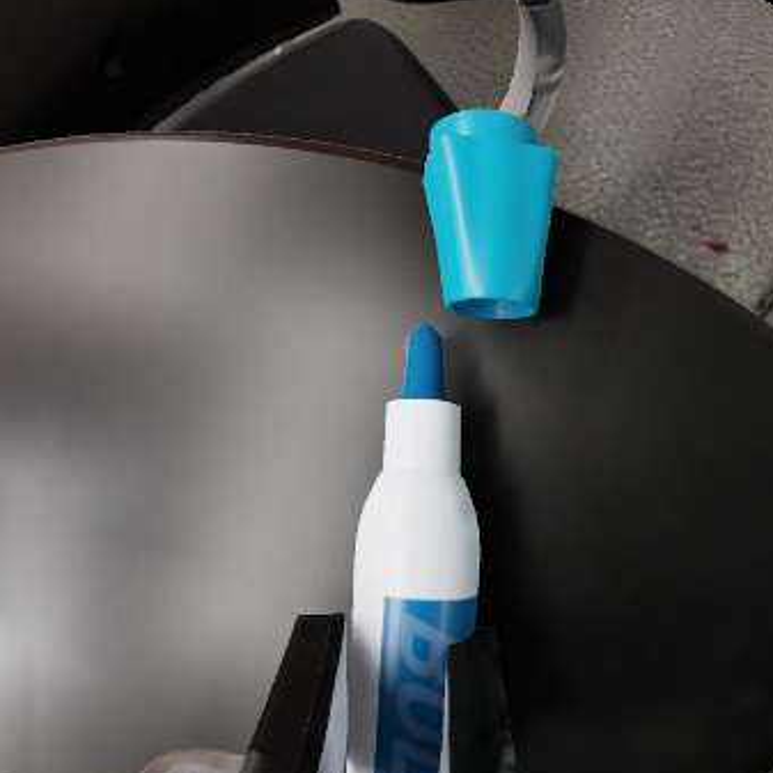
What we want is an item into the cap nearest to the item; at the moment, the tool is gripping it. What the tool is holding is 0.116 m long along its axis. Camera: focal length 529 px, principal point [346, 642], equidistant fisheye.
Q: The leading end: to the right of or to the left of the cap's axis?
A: left

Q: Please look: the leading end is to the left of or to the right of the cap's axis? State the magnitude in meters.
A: left, 0.0090 m
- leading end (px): [425, 325]
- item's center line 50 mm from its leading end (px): [410, 672]
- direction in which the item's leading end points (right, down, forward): [0.03, -0.96, -0.26]
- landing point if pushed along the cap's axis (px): [425, 312]

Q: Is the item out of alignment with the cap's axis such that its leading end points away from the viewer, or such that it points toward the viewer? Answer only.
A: away

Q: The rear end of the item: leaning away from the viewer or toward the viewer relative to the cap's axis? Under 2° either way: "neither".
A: toward
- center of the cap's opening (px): [491, 309]

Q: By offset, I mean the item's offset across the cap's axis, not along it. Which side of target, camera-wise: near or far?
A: Far.

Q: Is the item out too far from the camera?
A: Yes
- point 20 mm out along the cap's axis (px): [489, 453]
